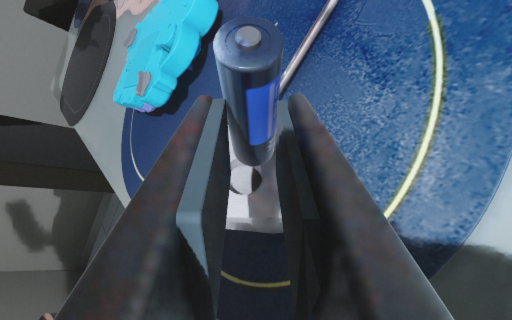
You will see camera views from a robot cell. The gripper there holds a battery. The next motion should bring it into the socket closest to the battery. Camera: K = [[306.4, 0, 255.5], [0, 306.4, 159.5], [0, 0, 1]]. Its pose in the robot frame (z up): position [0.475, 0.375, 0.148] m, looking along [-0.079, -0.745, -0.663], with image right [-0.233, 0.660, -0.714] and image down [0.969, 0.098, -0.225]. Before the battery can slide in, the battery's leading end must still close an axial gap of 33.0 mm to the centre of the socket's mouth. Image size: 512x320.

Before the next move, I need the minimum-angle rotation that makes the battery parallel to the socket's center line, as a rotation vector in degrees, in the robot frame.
[-1, 3, -3]
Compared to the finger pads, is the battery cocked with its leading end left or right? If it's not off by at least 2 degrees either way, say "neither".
neither
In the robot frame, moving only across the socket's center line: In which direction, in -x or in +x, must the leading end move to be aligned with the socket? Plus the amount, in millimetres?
+x, 1.3 mm
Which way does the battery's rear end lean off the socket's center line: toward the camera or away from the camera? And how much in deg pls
Away, 4 degrees
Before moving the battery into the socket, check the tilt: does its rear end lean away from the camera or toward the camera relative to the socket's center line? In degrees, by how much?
Away, 4 degrees
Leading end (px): (253, 148)
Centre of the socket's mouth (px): (243, 175)
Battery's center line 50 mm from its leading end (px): (247, 36)
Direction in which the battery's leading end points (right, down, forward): [0.02, 0.40, 0.92]
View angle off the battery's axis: 26 degrees
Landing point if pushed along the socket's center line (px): (255, 175)
